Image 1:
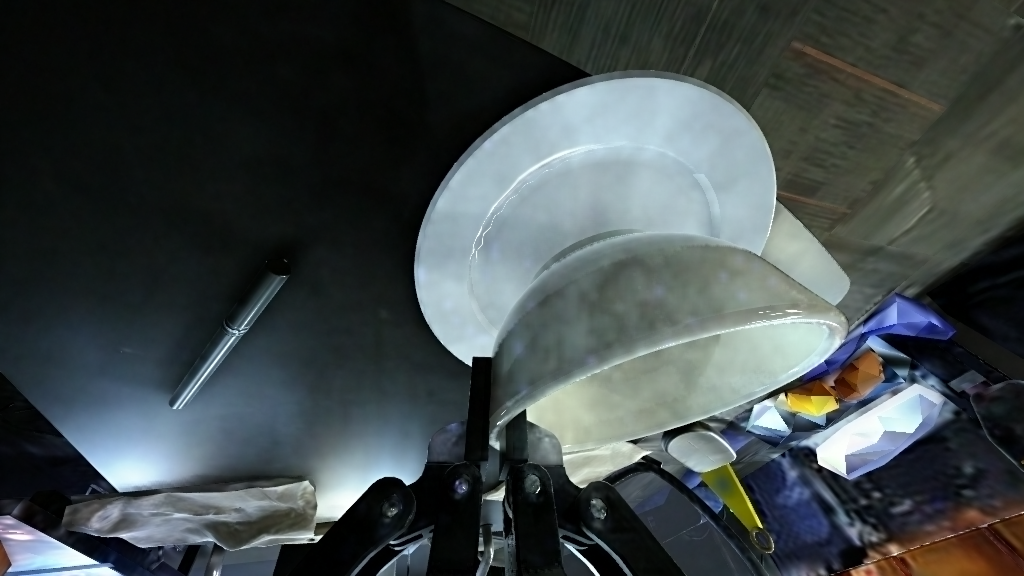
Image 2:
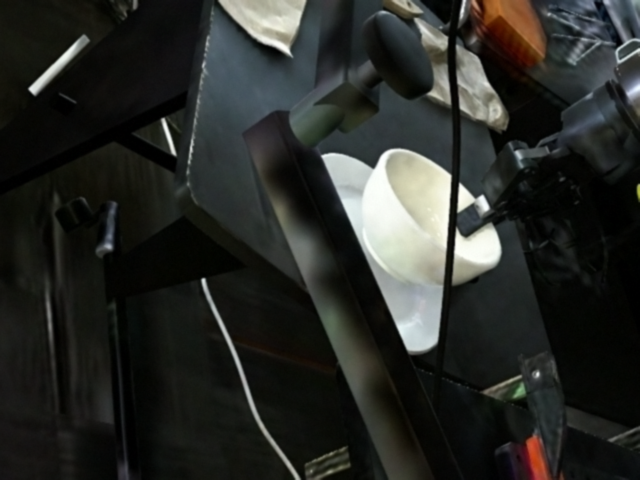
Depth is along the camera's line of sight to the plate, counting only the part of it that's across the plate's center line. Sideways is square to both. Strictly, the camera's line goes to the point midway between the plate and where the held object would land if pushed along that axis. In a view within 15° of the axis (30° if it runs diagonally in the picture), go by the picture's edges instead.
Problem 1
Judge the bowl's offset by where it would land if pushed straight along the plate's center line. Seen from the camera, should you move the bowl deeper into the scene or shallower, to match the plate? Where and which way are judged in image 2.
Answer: Shallower
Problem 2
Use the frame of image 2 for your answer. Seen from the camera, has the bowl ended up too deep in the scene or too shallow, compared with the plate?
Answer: Too deep
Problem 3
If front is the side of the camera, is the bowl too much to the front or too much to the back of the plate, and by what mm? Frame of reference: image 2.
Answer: Too much to the back, 2 mm.
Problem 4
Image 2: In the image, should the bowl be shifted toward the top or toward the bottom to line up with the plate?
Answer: Toward the top
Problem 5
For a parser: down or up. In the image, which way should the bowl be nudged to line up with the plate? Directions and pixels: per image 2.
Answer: up
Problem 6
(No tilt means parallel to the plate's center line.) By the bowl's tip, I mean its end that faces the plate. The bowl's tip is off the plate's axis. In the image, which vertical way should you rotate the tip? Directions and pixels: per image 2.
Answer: Up
